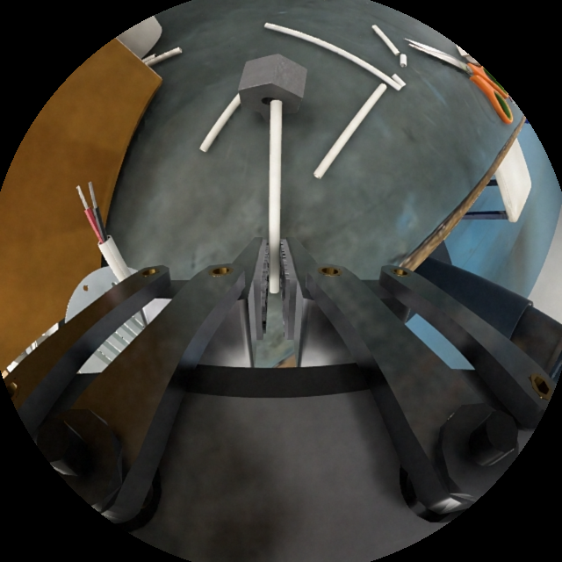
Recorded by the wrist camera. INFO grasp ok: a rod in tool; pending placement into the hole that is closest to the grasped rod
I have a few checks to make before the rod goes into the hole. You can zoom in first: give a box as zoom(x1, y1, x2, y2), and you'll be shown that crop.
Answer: zoom(230, 70, 330, 170)
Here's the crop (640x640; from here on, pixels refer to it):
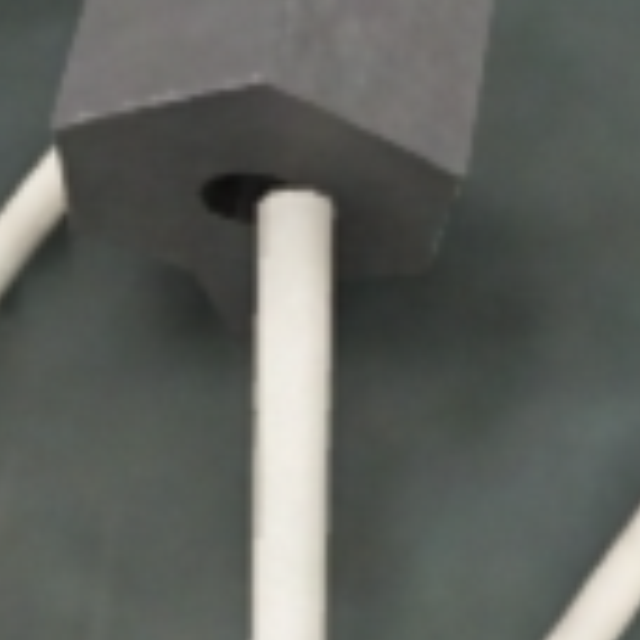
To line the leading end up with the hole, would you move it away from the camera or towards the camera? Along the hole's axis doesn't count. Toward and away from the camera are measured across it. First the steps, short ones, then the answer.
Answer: Leading end at (296, 204), hole at (252, 199)
Gap along the axis ≈ 2.0 mm
Pushed straight in, it lands at (300, 185)
Its miss has a component of 20.7 px towards the camera
Scale that way ≈ 6.18 px/mm
Offset = 20.7 / 6.18 = 3.3 mm
Answer: away
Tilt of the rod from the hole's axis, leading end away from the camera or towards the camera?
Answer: towards
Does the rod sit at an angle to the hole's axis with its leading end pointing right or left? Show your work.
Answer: Leading end at (296, 204)
30 mm back along its center line: (289, 557)
If it were straight, that would be at (237, 543)
The difference has a component of 56.1 px right
At about 13.84 px/mm, that's 56.1 / 13.84 = 4.1 mm
Its rear end leans asin(4.1 / 30) = 8° that way, so its leading end points left
Answer: left
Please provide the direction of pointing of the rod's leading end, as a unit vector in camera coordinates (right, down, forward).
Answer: [0.02, -0.90, -0.43]
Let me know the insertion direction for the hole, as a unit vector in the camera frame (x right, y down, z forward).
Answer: [0.14, -0.94, -0.31]
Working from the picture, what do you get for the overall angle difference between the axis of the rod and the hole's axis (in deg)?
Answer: 10 degrees
